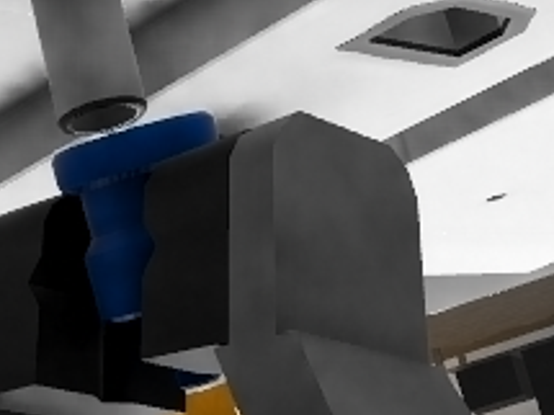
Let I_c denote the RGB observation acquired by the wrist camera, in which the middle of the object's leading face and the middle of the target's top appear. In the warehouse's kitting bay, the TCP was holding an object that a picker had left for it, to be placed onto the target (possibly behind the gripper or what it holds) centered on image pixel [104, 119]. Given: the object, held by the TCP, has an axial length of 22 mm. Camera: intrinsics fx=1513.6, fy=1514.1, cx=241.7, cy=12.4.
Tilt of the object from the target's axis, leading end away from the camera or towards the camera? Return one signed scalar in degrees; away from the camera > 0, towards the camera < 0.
-14
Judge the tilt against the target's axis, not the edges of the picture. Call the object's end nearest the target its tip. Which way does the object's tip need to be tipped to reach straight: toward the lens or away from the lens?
Away from the lens, by 14°.
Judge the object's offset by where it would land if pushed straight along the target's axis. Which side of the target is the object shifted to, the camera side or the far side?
The camera side, 7 mm.
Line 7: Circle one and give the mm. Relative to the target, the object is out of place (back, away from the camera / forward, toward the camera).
Forward, toward the camera, 7 mm
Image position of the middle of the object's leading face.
(130, 133)
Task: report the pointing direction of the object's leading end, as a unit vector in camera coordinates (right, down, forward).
[-0.28, -0.95, 0.13]
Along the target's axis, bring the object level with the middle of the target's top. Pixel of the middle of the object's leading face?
(120, 91)
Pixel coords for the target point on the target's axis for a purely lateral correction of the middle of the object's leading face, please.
(113, 161)
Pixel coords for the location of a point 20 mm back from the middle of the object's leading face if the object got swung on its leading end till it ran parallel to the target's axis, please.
(185, 359)
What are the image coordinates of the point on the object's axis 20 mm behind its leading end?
(194, 359)
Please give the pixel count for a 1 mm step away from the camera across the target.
3.5
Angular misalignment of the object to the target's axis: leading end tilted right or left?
Left
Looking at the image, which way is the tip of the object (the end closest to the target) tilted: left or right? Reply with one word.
left
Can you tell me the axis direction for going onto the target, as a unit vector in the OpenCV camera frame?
[-0.25, -0.90, 0.36]
